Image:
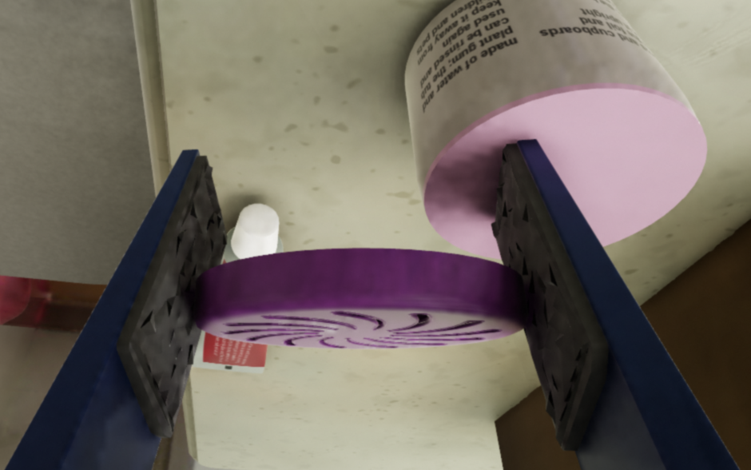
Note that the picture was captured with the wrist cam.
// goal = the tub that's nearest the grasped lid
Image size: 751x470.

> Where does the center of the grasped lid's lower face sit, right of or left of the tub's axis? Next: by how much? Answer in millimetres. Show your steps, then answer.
Leading end at x=354, y=290, tub at x=556, y=189
Gap along the axis ≈ 22.8 mm
Pushed straight on, it lands at x=349, y=200
Its miss has a component of 204.4 px left
Scale that way ≈ 4.66 px/mm
Offset = 204.4 / 4.66 = 43.9 mm
=> 43.9 mm left
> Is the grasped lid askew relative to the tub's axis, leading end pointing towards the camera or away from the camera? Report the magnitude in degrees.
18 degrees towards
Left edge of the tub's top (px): x=424, y=212
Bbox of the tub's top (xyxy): [424, 87, 707, 260]
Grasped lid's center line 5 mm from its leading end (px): x=355, y=316
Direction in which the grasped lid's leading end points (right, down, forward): [0.02, -0.91, 0.42]
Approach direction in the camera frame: [0.03, -0.73, 0.68]
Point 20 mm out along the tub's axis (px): x=587, y=269
